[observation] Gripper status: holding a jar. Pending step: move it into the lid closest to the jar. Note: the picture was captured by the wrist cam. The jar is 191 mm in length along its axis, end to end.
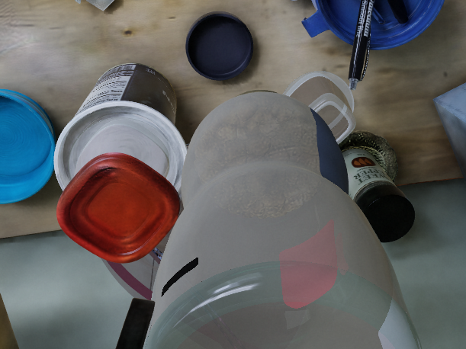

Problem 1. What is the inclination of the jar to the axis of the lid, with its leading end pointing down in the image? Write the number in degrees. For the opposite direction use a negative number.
-1
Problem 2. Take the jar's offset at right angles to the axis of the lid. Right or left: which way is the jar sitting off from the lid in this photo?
right
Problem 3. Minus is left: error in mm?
14.9 mm
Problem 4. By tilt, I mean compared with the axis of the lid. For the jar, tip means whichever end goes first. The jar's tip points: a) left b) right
b
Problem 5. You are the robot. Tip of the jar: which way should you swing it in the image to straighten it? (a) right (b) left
b
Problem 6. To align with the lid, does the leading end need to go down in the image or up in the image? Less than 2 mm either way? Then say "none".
up
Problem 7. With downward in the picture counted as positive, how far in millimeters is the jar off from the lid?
+11.4 mm
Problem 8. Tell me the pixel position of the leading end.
(259, 133)
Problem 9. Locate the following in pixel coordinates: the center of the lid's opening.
(219, 47)
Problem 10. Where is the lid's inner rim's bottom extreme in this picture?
(220, 78)
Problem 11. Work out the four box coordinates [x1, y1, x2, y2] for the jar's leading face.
[213, 89, 305, 175]
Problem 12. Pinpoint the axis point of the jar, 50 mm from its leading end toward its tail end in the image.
(262, 171)
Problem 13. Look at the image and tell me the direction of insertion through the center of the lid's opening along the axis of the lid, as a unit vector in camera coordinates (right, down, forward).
[-0.09, -0.36, 0.93]
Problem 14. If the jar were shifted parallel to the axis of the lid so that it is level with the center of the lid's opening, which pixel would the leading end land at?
(235, 59)
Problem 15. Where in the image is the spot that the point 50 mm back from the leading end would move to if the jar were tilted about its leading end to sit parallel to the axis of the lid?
(270, 168)
